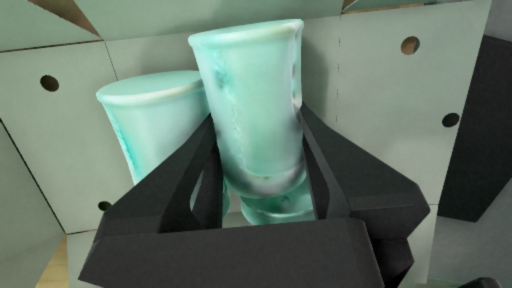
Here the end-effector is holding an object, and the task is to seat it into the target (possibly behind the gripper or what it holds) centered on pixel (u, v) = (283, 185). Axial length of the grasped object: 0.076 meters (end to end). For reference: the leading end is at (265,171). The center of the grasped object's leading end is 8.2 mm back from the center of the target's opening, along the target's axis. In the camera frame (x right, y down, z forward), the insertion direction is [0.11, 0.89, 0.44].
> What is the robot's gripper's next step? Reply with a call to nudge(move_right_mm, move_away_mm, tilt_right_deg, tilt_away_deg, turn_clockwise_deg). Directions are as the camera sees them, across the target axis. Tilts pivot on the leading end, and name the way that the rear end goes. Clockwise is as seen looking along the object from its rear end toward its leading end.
nudge(9.6, -2.7, 1, 1, 0)
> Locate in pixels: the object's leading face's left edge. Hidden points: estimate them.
(224,176)
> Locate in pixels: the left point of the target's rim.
(241,188)
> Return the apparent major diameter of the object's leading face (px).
83 px
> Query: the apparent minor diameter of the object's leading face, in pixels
46 px
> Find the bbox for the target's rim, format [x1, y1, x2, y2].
[242, 163, 326, 213]
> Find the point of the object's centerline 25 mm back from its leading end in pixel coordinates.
(259,132)
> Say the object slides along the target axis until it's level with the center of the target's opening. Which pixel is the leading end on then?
(266,183)
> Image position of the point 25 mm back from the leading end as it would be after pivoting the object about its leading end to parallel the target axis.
(260,132)
